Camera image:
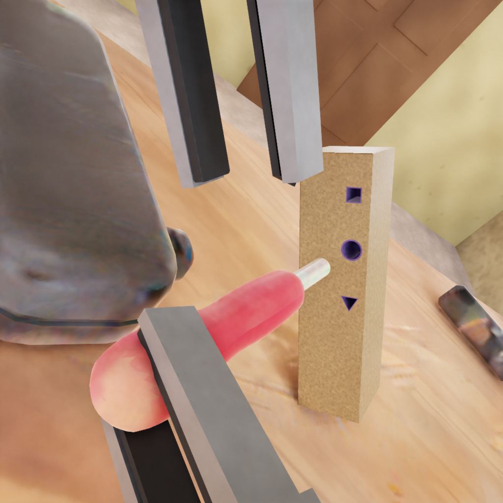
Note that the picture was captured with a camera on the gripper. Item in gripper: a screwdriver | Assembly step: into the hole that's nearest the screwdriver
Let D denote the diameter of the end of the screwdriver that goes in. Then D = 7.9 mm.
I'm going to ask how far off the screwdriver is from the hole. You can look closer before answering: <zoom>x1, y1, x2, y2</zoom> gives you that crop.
<zoom>270, 200, 380, 310</zoom>
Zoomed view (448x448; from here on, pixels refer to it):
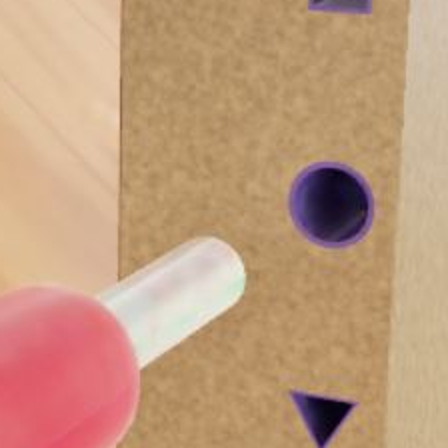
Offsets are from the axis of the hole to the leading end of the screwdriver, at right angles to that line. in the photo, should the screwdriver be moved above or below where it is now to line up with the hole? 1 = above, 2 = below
2
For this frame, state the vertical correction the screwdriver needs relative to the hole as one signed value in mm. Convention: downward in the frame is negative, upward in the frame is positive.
-1.8 mm
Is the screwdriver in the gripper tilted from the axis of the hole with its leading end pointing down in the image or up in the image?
down
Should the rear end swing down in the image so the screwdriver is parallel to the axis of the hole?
yes
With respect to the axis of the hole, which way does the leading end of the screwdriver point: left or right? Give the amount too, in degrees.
1° right
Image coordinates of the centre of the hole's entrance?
(331, 205)
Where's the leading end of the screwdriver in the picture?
(210, 273)
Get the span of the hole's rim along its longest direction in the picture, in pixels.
78
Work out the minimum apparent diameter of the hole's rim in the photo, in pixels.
71
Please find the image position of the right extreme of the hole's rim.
(368, 210)
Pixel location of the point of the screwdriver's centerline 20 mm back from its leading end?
(123, 327)
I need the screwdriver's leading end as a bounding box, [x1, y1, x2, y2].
[174, 235, 246, 310]
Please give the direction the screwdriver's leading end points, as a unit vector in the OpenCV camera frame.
[0.52, -0.22, 0.83]
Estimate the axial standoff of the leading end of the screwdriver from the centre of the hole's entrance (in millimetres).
34.7
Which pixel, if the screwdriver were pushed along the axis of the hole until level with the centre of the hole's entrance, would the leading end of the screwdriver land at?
(323, 188)
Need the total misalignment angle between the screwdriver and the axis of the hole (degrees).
2
